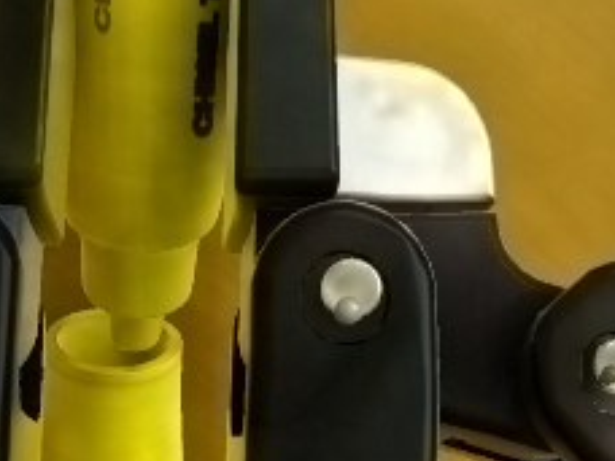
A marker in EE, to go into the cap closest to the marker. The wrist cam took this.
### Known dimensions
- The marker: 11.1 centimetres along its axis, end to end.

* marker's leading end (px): x=134, y=350
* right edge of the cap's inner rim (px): x=169, y=340
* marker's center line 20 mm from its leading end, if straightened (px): x=141, y=183
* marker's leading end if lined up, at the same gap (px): x=114, y=326
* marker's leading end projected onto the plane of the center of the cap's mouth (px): x=133, y=363
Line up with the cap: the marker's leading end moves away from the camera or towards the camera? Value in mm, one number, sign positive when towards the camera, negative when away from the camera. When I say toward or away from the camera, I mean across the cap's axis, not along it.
-5.2
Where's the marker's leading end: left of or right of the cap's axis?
right
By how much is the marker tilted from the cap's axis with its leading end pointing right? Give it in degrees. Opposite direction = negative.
0
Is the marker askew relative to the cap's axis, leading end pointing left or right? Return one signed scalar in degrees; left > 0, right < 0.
0
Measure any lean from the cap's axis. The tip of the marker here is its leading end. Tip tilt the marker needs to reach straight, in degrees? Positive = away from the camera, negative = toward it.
-11°
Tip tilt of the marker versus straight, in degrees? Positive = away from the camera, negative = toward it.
+11°
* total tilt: 11 degrees
